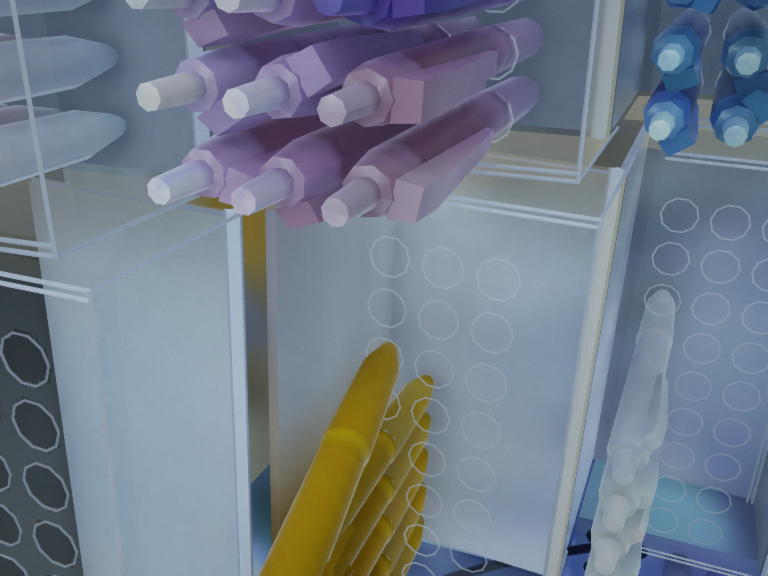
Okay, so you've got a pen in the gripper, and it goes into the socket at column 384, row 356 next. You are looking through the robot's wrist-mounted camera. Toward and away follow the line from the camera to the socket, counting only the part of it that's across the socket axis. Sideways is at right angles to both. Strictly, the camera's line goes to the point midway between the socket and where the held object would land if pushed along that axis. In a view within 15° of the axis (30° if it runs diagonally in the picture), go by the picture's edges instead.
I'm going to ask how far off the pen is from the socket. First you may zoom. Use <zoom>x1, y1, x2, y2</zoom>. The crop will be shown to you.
<zoom>310, 260, 430, 380</zoom>
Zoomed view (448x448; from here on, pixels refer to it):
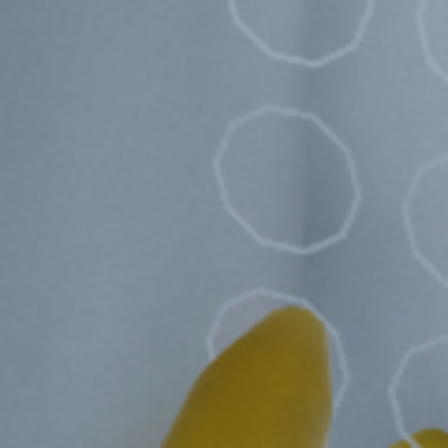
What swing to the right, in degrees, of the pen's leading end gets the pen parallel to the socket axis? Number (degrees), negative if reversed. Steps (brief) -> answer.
Leading end at (302, 318)
10 mm back along its center line: (274, 384)
If it were straight, that would be at (255, 372)
The difference has a component of 22.9 px to the right
At about 12.89 px/mm, that's 22.9 / 12.89 = 1.8 mm
Its tail end leans asin(1.8 / 10) = 10° that way, so its leading end points to the left
=> 10
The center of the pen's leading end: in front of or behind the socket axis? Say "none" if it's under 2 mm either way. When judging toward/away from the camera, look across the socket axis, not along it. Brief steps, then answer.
Leading end at (302, 318), socket at (277, 358)
Gap along the axis ≈ 2.7 mm
Pushed straight in, it lands at (314, 305)
Its miss has a component of 64.2 px toward the viewer
Scale that way ≈ 10.14 px/mm
Offset = 64.2 / 10.14 = 6.3 mm
=> in front
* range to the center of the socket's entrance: 24.7 cm
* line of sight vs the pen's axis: 33°
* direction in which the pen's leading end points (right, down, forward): [0.22, -0.45, 0.87]
